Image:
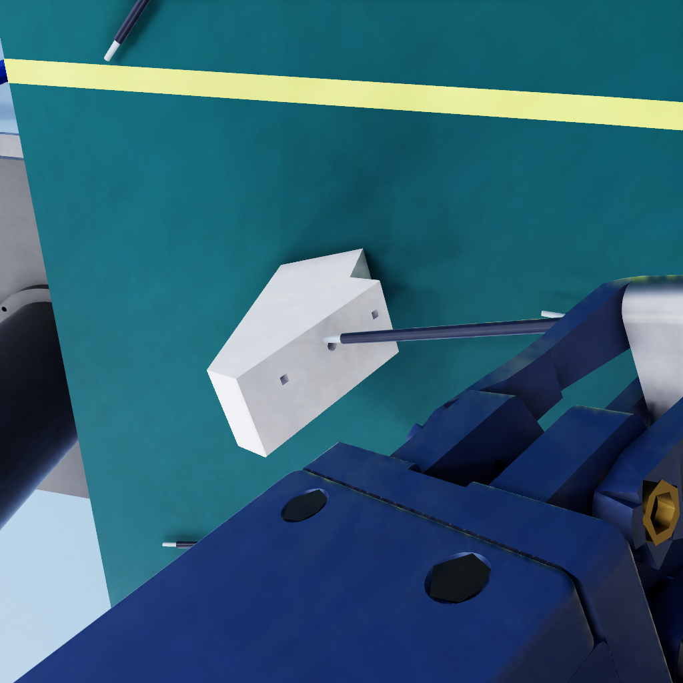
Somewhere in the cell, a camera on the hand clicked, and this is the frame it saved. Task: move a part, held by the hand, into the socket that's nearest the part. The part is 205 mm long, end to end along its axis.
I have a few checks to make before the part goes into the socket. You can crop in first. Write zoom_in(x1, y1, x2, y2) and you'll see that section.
zoom_in(270, 270, 370, 370)
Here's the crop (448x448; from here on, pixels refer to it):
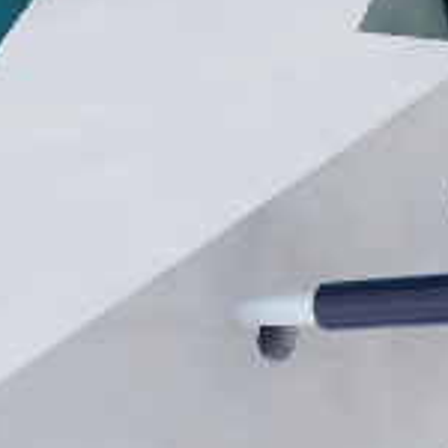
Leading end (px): [246, 312]
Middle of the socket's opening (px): [278, 335]
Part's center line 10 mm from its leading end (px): [330, 306]
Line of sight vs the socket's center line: 44 deg
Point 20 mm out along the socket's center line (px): [446, 370]
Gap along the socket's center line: 2.6 mm
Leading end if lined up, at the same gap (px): [298, 340]
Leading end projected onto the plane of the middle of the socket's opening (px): [225, 307]
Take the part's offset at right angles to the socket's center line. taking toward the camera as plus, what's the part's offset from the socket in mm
+6.7 mm
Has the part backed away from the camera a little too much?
No
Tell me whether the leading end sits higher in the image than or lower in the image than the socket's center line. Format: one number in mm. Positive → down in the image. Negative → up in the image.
-1.4
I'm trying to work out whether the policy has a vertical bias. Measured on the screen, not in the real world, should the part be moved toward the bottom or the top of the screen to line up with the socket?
Bottom
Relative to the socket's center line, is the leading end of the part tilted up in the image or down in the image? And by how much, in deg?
10 deg down
